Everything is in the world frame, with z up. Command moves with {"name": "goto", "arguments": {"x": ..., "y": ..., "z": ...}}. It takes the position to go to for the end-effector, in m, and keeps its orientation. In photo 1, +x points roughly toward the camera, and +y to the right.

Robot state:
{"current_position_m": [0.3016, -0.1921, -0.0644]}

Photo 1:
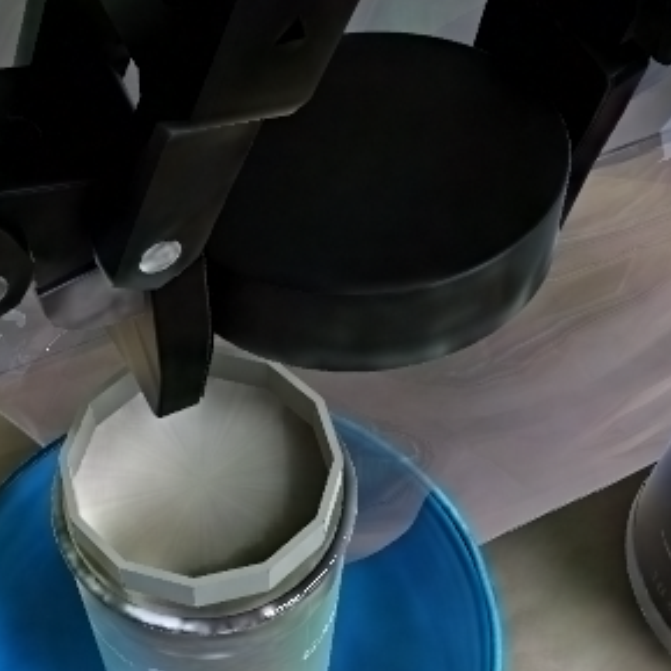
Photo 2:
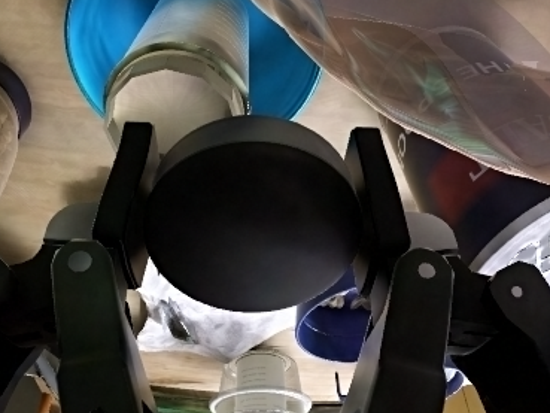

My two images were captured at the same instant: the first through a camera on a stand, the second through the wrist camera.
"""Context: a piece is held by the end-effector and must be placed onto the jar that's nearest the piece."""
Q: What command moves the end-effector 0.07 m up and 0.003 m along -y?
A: {"name": "goto", "arguments": {"x": 0.3016, "y": -0.1951, "z": 0.0056}}
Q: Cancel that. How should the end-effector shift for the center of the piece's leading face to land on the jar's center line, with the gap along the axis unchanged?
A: {"name": "goto", "arguments": {"x": 0.3116, "y": -0.2153, "z": -0.0644}}
